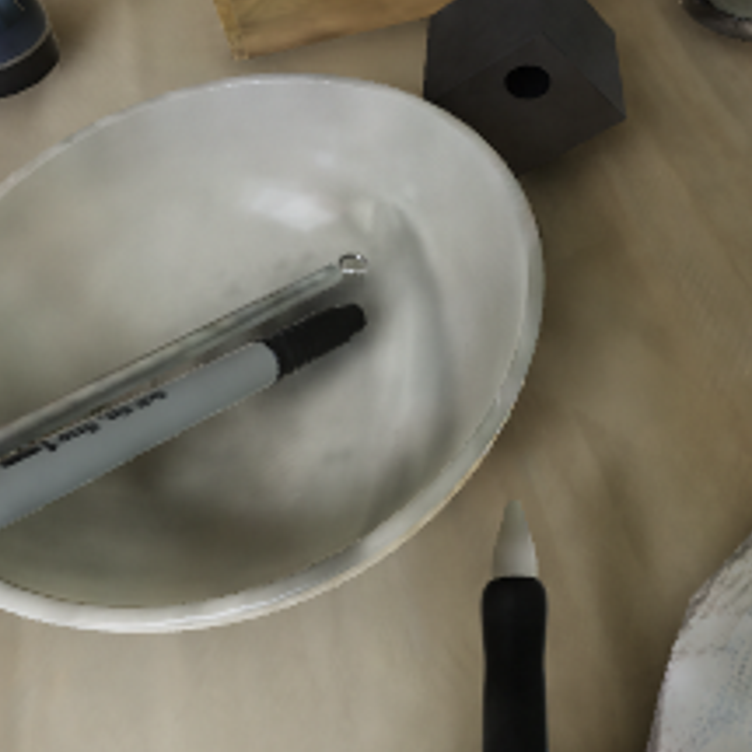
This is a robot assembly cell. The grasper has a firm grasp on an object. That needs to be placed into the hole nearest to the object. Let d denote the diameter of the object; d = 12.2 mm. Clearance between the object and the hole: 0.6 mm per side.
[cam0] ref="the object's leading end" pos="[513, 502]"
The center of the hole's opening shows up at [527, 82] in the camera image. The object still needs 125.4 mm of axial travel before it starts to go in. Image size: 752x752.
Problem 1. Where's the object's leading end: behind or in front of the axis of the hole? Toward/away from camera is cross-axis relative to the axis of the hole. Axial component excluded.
In front
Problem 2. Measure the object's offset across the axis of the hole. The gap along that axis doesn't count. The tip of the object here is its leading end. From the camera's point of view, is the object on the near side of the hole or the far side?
The near side.
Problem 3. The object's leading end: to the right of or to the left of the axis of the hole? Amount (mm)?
Left, 5.6 mm
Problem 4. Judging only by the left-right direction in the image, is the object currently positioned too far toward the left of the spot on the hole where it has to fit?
Yes
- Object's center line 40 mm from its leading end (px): [514, 745]
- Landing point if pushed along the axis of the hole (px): [508, 75]
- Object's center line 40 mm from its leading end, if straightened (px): [516, 744]
